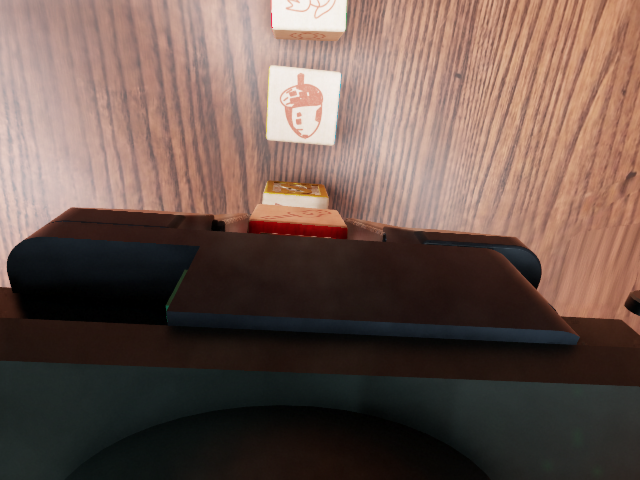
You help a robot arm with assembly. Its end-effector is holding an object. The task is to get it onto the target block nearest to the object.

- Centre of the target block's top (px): (294, 226)
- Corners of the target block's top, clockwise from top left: (262, 192), (329, 197), (323, 259), (259, 255)
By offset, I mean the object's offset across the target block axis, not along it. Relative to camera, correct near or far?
Far
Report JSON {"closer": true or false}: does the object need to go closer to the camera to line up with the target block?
{"closer": false}
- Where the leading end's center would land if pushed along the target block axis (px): (294, 218)
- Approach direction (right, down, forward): [-0.06, -0.33, 0.94]
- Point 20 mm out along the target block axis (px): (294, 241)
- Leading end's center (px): (294, 245)
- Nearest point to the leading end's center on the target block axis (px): (294, 255)
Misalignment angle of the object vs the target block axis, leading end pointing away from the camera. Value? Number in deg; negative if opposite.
5
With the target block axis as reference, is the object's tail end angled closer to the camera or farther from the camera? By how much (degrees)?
Closer, 5°
